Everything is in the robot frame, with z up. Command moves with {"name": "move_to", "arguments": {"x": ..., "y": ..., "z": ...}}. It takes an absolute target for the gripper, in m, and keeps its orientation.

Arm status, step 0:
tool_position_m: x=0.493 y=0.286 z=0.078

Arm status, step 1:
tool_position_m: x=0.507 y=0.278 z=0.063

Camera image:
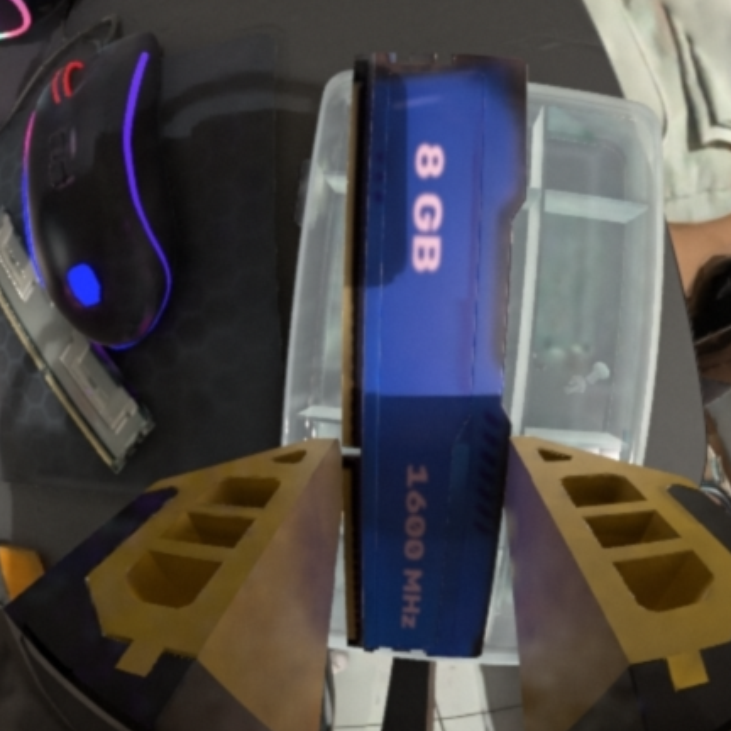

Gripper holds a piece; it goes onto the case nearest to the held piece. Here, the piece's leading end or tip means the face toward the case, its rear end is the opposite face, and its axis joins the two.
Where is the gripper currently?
x=0.507 y=0.278 z=0.063
